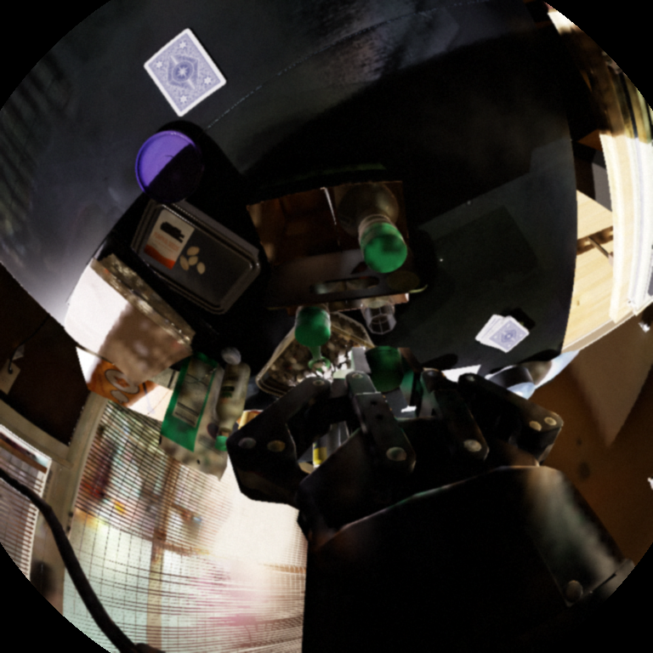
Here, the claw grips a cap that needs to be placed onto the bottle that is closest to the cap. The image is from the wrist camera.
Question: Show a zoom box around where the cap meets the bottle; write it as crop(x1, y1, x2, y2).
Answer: crop(310, 280, 440, 410)
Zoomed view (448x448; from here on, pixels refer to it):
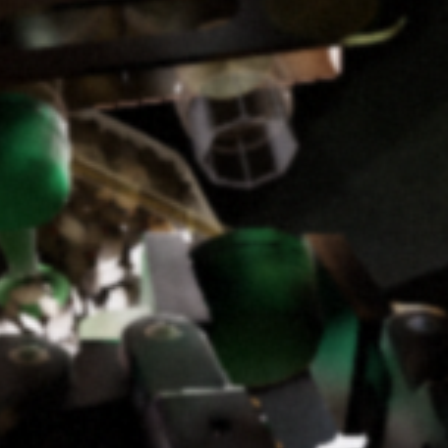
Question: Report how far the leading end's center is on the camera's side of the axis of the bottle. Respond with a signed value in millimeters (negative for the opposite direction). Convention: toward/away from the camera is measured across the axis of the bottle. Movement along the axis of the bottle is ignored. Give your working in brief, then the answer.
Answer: Leading end at (244, 271), bottle at (246, 153)
Gap along the axis ≈ 28.3 mm
Pushed straight on, it lands at (223, 162)
Its miss has a component of 4.6 px away from the camera
Scale that way ≈ 3.43 px/mm
Offset = 4.6 / 3.43 = 1.3 mm
Final answer: -1.3
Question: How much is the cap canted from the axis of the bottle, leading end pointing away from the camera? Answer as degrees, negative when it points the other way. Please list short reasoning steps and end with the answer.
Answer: Leading end at (244, 271)
10 mm back along its center line: (250, 315)
If it were straight, that would be at (252, 315)
The difference has a component of 0.1 px away from the camera
At about 3.19 px/mm, that's 0.1 / 3.19 = 0.0 mm
Its tail end leans asin(0.0 / 10) = 0° that way
Final answer: 0
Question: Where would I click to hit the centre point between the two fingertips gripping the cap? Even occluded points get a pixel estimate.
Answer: (239, 281)
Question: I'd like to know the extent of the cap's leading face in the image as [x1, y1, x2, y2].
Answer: [176, 227, 311, 311]
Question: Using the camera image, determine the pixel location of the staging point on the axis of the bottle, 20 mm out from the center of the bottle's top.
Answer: (263, 227)
